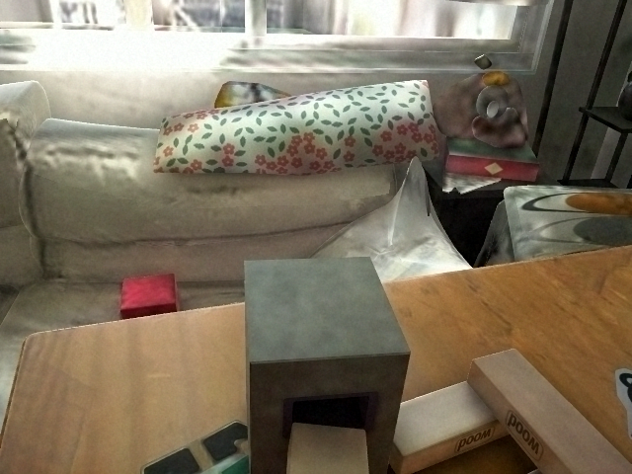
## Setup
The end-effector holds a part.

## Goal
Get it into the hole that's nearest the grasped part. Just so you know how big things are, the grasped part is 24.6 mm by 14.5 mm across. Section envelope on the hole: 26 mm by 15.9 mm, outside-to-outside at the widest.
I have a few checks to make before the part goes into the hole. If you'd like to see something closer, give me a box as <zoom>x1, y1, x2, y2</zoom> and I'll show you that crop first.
<zoom>250, 294, 430, 474</zoom>
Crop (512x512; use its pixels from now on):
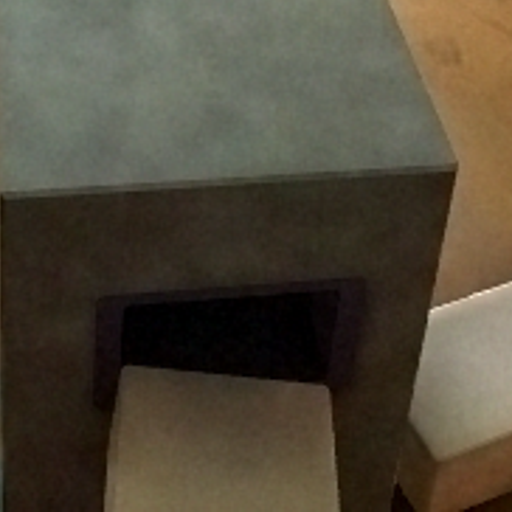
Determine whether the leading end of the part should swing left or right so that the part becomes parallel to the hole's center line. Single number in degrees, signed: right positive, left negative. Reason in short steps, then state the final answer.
Leading end at (217, 411)
10 mm back along its center line: (218, 486)
If it were straight, that would be at (232, 485)
The difference has a component of 13.9 px left
At about 8.85 px/mm, that's 13.9 / 8.85 = 1.6 mm
Its back end leans asin(1.6 / 10) = 9° that way, so its leading end points right
=> -9
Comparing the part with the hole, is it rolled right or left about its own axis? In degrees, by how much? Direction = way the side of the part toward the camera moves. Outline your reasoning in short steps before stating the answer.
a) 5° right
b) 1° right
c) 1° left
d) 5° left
Across its leading end, its midline runs from (115, 401) to (319, 422)
Matched to the hole, that would run from (114, 406) to (320, 416)
So it's rolled about 5° right
=> a
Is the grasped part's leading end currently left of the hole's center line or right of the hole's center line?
left
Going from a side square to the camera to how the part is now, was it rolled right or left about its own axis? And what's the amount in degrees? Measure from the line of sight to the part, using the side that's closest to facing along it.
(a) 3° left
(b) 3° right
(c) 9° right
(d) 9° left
c
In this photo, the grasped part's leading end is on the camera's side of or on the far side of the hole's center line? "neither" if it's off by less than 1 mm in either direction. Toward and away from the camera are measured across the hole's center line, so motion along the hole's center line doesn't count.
far side
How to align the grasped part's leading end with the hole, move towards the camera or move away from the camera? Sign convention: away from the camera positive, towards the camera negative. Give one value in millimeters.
-5.1
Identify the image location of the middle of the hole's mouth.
(228, 344)
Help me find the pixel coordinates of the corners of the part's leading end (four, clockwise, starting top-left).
(122, 360), (330, 382), (308, 460), (108, 440)
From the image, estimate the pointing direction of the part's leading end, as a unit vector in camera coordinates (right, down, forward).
[0.01, -0.52, 0.85]
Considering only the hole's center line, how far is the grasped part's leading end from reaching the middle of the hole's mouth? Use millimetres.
5.1 mm
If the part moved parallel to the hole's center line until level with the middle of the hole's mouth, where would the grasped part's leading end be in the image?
(210, 376)
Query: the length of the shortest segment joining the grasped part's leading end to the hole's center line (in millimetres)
5.9 mm
